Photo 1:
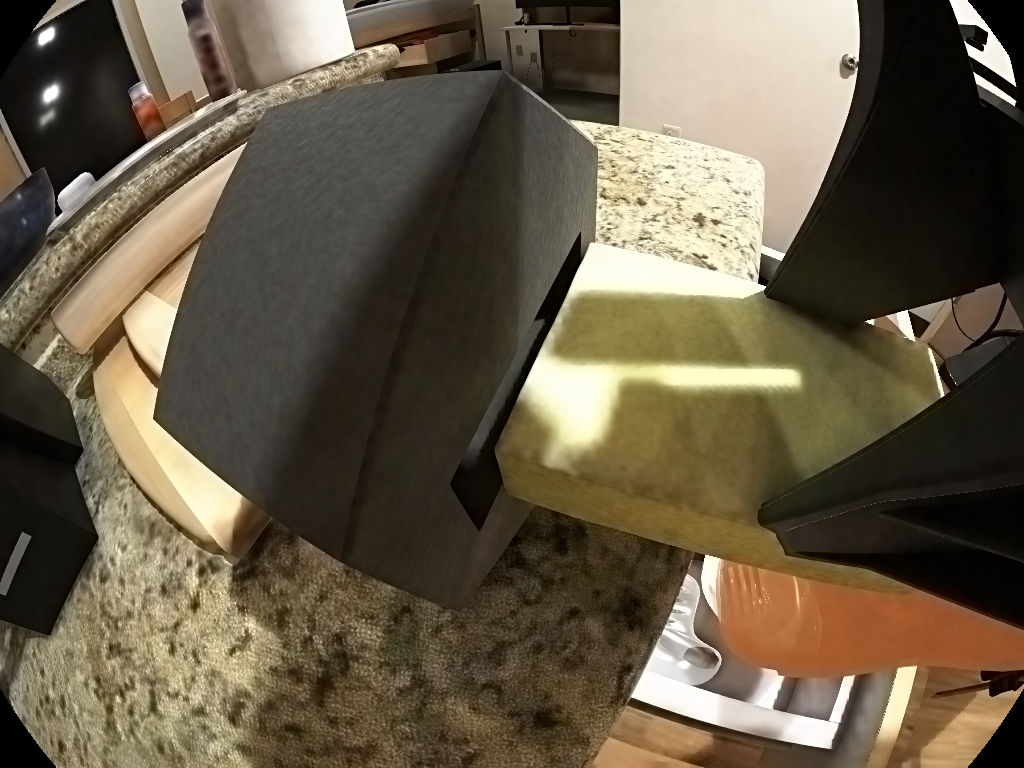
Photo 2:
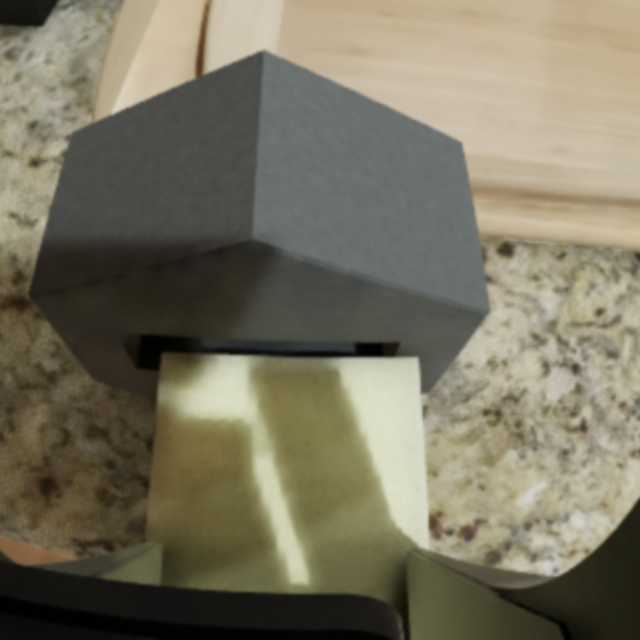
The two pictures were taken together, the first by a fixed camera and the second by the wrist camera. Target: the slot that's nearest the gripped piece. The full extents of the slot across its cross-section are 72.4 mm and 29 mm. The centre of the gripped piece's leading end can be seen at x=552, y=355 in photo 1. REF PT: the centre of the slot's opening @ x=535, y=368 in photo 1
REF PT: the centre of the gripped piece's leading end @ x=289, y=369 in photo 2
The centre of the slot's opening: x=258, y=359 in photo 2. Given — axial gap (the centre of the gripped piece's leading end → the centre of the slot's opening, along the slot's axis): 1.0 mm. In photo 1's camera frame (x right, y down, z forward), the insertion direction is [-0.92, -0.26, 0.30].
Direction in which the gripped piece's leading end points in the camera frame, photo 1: [-0.92, -0.26, 0.29]
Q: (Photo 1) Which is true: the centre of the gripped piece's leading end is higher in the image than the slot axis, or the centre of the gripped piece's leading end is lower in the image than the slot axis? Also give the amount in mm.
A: Higher, 3.9 mm
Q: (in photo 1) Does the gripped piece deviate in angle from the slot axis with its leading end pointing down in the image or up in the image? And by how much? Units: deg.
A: 0 deg
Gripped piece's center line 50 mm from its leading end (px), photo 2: x=285, y=551
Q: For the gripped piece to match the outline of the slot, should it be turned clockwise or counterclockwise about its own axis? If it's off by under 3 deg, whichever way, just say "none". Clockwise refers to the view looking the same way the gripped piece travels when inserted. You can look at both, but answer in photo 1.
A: none
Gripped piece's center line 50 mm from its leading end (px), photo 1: x=748, y=409
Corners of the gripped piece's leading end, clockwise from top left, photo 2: x=161, y=349, x=419, y=355, x=402, y=382, x=173, y=377
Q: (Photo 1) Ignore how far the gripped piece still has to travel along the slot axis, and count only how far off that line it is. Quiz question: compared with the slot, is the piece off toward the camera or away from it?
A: Away from it
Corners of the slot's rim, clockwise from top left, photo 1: x=581, y=229, x=579, y=309, x=479, y=532, x=449, y=484
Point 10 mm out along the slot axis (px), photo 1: x=577, y=379
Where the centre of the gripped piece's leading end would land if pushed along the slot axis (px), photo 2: x=289, y=366
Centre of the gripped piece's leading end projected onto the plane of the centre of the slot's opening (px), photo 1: x=548, y=354
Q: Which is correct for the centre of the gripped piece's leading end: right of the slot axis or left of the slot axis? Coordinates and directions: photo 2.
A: Right
